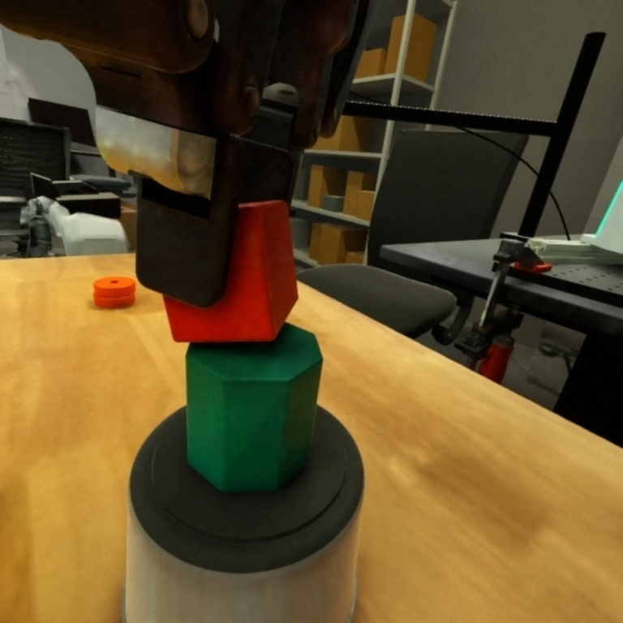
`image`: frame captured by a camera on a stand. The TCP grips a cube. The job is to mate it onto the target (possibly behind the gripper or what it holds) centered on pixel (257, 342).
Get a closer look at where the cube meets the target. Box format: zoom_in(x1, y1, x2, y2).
zoom_in(110, 150, 410, 450)
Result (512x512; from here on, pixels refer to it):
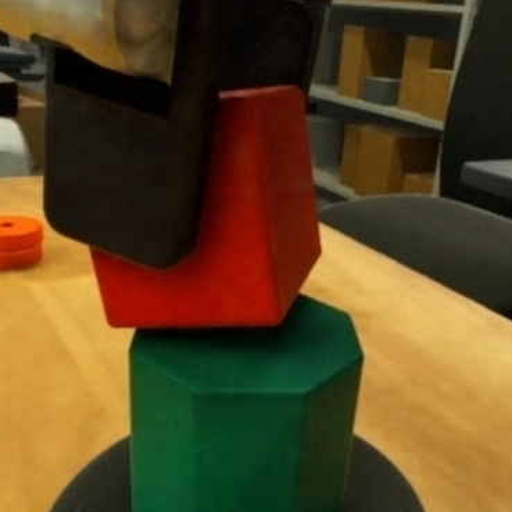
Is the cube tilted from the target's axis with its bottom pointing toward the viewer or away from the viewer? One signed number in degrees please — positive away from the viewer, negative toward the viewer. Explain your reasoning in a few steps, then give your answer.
Bottom at [227, 289]
10 mm back along its center line: [218, 235]
If it were straight, that would be at [229, 236]
The difference has a component of 1.5 px away from the viewer
At about 1.95 px/mm, that's 1.5 / 1.95 = 0.8 mm
Its tail end leans asin(0.8 / 10) = 5° that way, so its bottom points toward the viewer
Answer: -5
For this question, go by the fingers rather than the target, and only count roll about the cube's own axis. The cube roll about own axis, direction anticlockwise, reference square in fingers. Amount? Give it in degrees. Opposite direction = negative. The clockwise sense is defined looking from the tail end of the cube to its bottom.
7
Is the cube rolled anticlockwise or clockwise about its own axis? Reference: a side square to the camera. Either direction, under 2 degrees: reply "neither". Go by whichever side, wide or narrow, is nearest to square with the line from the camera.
clockwise
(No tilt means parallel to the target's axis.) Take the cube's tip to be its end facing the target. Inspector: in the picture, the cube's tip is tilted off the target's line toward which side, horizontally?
Right
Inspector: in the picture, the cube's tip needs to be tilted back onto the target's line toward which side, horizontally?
Left
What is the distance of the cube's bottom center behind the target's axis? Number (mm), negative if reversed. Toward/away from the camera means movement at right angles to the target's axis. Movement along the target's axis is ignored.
7.0
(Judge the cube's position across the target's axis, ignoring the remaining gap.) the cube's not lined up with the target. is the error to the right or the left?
to the left
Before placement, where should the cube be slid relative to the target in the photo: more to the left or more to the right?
It should be slid more to the right.
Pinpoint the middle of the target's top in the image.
[251, 328]
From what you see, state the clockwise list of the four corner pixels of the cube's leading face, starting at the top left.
[104, 331], [188, 262], [323, 256], [282, 327]
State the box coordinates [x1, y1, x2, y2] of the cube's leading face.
[104, 256, 323, 331]
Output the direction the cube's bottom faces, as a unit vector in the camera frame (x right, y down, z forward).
[0.09, 0.94, 0.33]
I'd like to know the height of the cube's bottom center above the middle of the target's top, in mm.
4.0 mm
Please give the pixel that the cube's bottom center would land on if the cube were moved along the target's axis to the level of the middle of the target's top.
[226, 309]
